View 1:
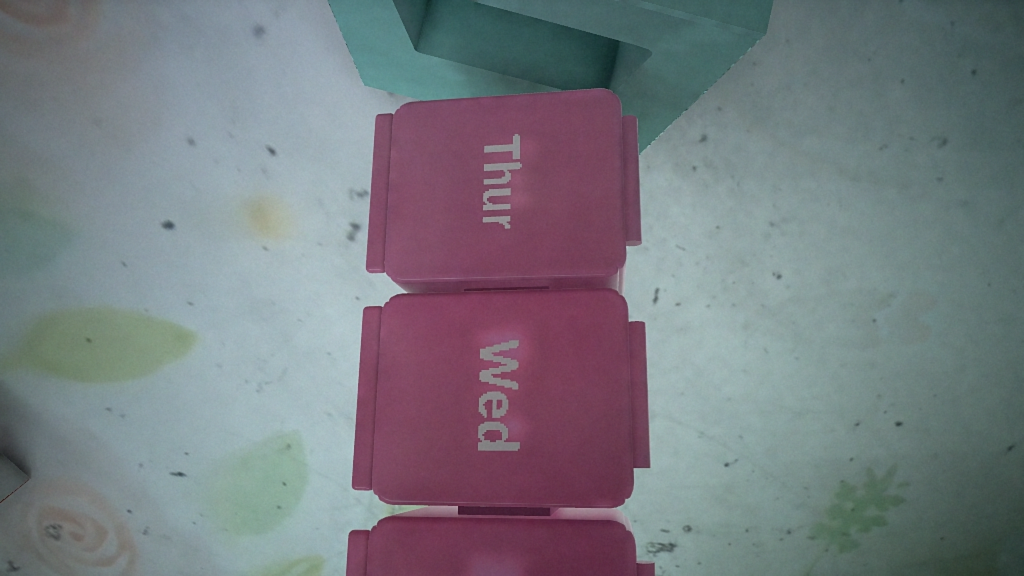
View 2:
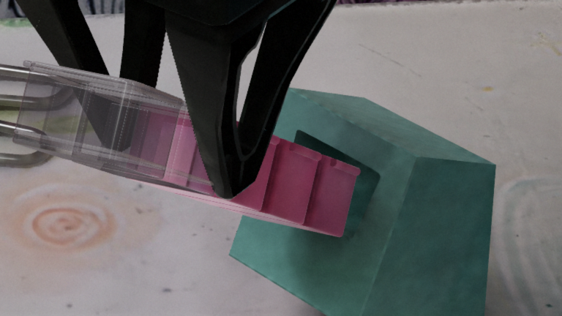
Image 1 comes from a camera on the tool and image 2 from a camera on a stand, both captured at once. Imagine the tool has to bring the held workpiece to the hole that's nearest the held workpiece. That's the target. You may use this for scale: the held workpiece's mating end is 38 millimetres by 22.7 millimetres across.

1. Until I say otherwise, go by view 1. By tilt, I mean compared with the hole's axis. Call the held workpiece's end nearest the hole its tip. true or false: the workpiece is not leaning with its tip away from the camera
false
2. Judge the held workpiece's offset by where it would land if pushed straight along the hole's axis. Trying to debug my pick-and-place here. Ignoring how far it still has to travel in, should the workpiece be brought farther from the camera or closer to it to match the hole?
Closer
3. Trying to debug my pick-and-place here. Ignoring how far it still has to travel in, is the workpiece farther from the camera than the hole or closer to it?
Farther
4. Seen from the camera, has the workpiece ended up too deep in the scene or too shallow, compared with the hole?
Too deep
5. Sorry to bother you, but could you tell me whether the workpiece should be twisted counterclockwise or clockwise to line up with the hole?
Clockwise
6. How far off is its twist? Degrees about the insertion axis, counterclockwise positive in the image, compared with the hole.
+13.7
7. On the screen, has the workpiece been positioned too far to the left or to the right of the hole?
It has been positioned too far to the right.
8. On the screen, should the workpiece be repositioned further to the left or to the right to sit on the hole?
It should be repositioned further to the left.
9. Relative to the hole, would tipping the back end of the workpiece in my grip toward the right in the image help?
No
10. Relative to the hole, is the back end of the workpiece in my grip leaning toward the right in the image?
Yes
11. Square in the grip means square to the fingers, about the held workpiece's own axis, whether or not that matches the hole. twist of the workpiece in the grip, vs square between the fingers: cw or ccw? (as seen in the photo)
ccw
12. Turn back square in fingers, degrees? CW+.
+9.0°
